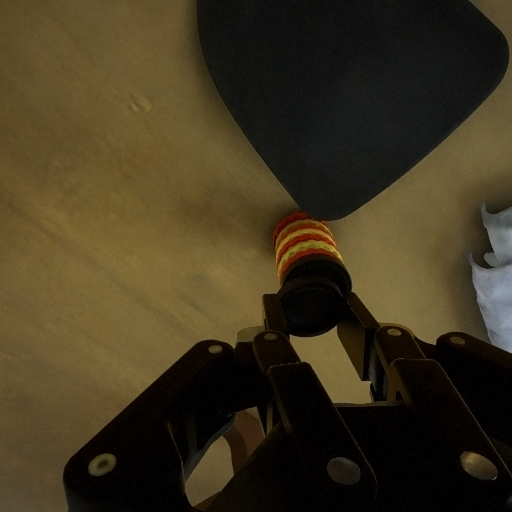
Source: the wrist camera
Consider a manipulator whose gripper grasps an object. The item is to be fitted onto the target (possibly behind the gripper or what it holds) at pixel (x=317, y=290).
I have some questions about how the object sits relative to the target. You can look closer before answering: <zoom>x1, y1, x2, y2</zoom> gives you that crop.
<zoom>210, 230, 380, 400</zoom>
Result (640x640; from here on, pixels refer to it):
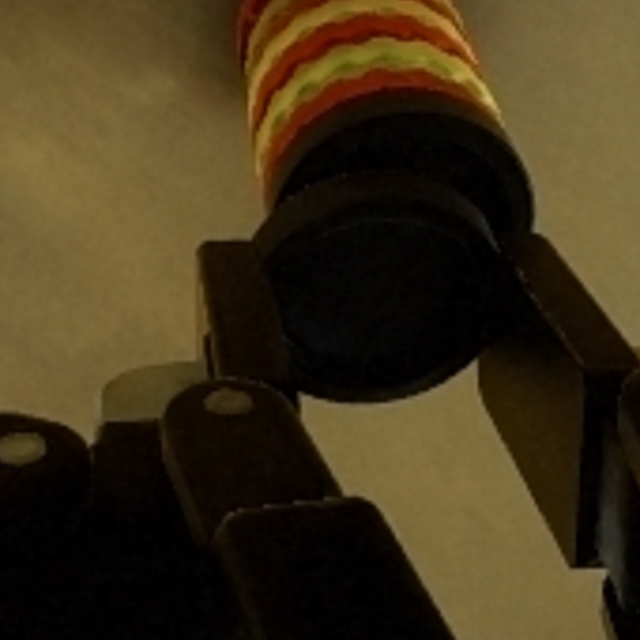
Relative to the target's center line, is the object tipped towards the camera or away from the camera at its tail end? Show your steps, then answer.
Leading end at x=367, y=273
10 mm back along its center line: x=382, y=329
If it were straight, that would be at x=381, y=325
The difference has a component of 3.7 px away from the camera
At about 6.9 px/mm, that's 3.7 / 6.9 = 0.5 mm
Its tail end leans asin(0.5 / 10) = 3° that way, so its leading end points towards the camera
=> away
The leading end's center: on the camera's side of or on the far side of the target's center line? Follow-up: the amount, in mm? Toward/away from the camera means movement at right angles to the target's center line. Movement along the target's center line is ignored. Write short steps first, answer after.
Leading end at x=367, y=273, target at x=403, y=229
Gap along the axis ≈ 2.2 mm
Pushed straight on, it lands at x=364, y=262
Its miss has a component of 22.1 px away from the camera
Scale that way ≈ 6.73 px/mm
Offset = 22.1 / 6.73 = 3.3 mm
=> far side, 3.3 mm
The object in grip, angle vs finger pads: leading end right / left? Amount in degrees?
0°
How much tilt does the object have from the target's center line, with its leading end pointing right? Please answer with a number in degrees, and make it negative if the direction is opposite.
0
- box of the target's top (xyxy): [271, 114, 536, 335]
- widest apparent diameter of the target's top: 270 px
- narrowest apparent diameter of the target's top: 217 px
